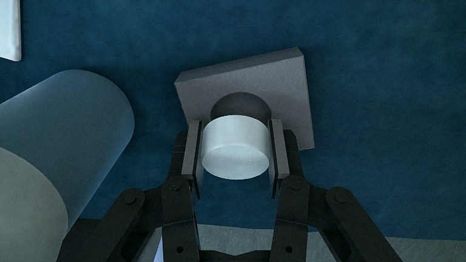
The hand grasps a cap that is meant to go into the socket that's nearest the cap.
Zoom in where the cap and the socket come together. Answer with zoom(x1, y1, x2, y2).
zoom(170, 80, 320, 230)
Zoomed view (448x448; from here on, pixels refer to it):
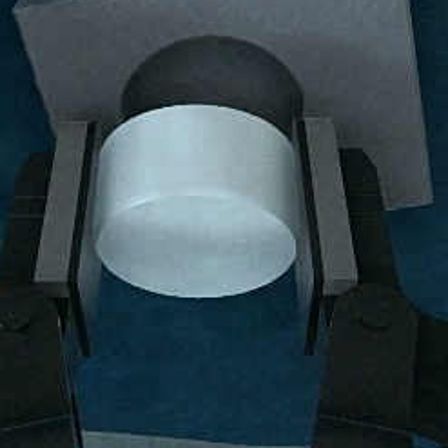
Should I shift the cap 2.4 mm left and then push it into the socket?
No. That move goes the wrong way. Tilt the cap's rear end 26 degrees towards the camera, pivoting on its leading end. Shift the cap 2.4 mm right. Then push it straight in.
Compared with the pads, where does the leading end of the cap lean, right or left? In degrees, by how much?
1 degree right
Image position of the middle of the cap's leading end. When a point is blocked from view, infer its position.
(197, 167)
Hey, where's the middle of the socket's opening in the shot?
(212, 125)
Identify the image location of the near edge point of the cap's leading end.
(200, 104)
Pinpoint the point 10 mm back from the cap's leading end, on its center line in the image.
(196, 213)
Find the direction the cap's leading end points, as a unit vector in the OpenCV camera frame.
[0.02, -0.80, 0.60]
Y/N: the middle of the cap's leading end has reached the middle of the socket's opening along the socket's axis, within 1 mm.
no
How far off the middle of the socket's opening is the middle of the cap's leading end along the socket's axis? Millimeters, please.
19.1 mm
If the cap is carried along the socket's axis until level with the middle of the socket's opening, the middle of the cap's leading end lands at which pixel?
(200, 122)
